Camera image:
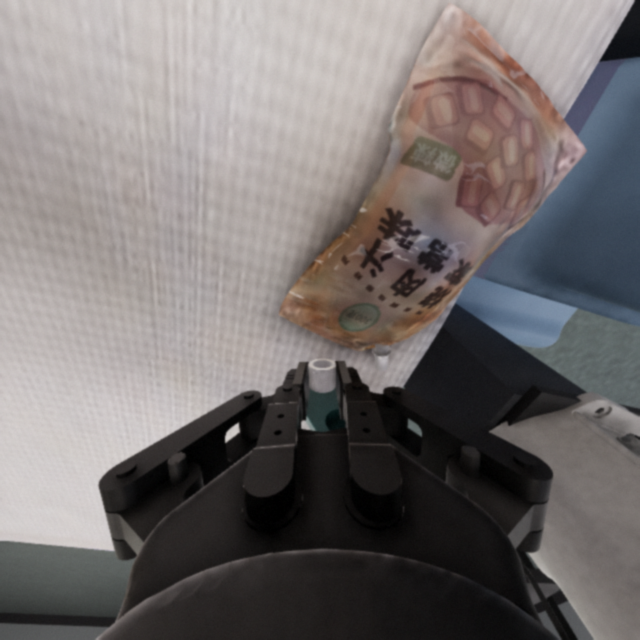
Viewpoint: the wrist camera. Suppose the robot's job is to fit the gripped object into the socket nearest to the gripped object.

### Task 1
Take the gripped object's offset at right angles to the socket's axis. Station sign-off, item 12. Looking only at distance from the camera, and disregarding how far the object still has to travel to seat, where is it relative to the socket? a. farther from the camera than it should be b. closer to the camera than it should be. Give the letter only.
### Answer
a
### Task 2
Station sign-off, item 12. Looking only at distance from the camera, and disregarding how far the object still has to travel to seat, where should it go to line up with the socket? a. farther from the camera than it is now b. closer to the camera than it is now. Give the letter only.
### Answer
b
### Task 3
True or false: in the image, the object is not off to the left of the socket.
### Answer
False
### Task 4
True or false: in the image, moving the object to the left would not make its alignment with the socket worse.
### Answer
False
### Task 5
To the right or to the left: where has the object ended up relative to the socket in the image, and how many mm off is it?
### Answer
To the left, 8 mm
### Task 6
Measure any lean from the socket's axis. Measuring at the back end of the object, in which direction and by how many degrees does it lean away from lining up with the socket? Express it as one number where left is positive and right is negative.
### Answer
-8°
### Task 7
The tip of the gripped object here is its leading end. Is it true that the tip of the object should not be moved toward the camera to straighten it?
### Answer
Yes
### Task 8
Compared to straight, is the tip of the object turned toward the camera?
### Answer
Yes
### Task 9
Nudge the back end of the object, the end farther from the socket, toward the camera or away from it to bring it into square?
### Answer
Toward the camera
